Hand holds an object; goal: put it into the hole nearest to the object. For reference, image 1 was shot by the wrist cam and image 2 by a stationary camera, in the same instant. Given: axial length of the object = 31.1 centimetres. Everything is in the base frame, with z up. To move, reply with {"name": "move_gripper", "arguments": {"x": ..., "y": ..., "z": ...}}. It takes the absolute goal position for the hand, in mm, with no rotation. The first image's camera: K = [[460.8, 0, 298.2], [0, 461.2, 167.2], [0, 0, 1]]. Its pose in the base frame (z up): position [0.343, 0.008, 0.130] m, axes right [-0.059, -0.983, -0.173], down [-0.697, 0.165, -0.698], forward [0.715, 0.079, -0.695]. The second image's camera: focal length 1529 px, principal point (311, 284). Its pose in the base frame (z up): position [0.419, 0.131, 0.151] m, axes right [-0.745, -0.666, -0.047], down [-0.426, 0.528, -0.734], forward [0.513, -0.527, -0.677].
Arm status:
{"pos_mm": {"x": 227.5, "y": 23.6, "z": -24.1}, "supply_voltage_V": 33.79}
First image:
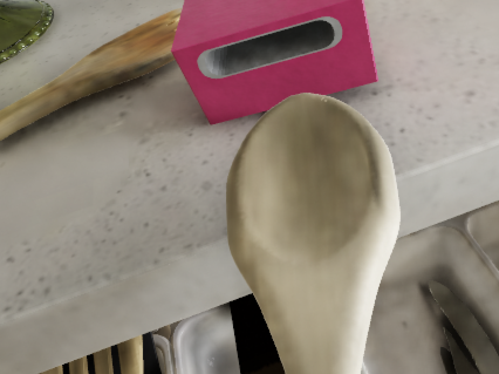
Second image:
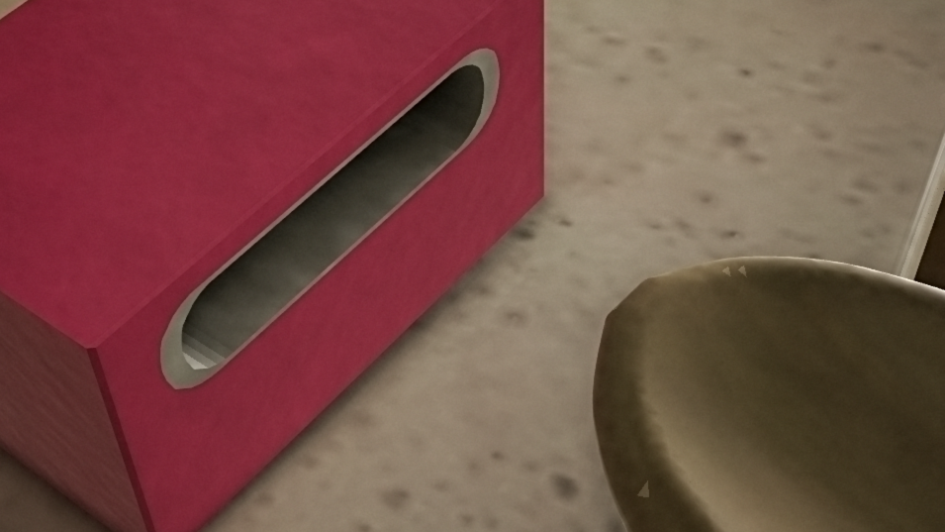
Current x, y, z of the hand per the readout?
{"x": 227.5, "y": 23.6, "z": -24.1}
